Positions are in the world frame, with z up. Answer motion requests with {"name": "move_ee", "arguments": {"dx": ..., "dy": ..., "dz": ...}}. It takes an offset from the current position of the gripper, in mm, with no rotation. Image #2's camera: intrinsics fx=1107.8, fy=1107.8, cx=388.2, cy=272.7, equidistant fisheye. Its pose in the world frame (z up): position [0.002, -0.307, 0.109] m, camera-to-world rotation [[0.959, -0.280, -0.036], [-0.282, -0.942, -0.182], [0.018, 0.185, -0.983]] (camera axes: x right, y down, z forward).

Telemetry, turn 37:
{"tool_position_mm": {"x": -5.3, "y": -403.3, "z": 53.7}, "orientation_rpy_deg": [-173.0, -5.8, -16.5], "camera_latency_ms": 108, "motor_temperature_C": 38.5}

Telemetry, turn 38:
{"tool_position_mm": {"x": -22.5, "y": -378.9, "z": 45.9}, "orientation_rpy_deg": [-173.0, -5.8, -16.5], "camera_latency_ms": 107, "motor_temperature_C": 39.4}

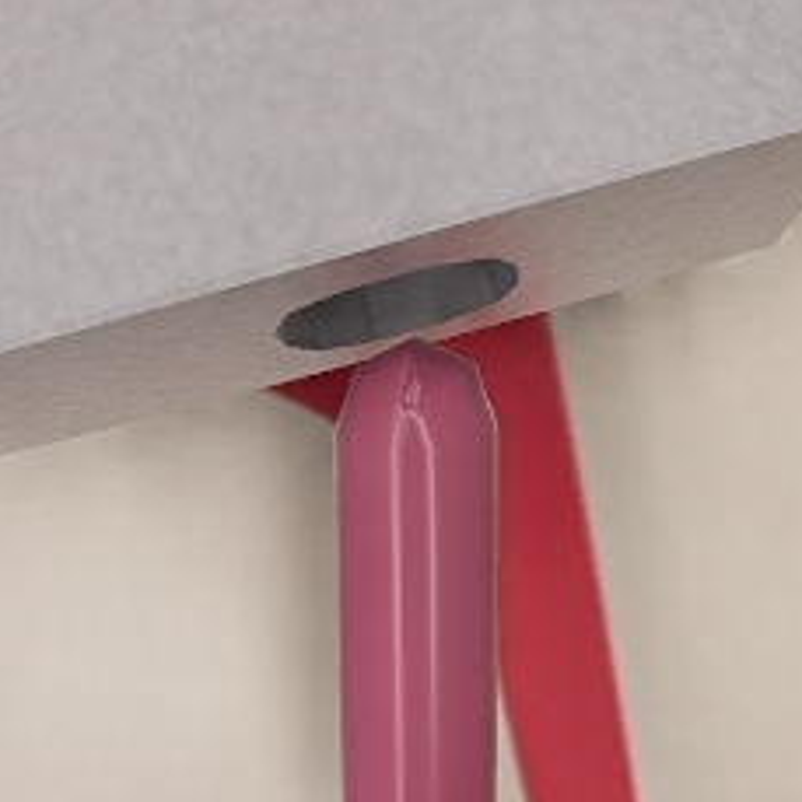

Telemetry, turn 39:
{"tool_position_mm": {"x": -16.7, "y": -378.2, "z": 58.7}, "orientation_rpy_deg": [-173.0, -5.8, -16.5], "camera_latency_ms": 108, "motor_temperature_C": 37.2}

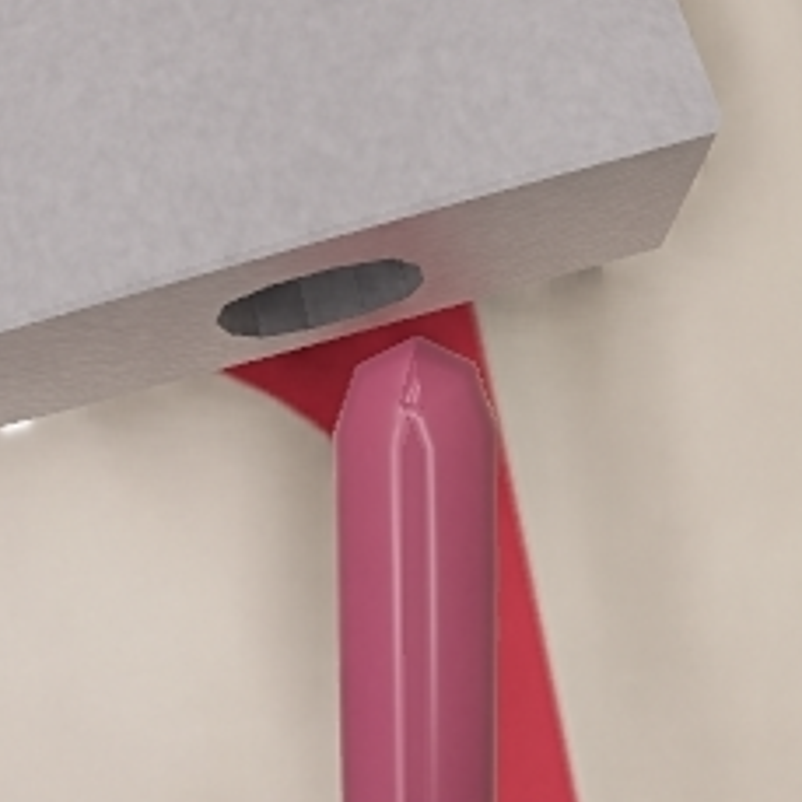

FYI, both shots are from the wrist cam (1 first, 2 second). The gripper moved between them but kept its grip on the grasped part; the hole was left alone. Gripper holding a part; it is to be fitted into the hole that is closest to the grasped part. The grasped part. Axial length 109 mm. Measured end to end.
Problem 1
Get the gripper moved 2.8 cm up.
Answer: {"name": "move_ee", "arguments": {"dx": 0.0, "dy": 0.0, "dz": 28.0}}

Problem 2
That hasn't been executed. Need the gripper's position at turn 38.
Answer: {"x": -22.5, "y": -378.9, "z": 45.9}
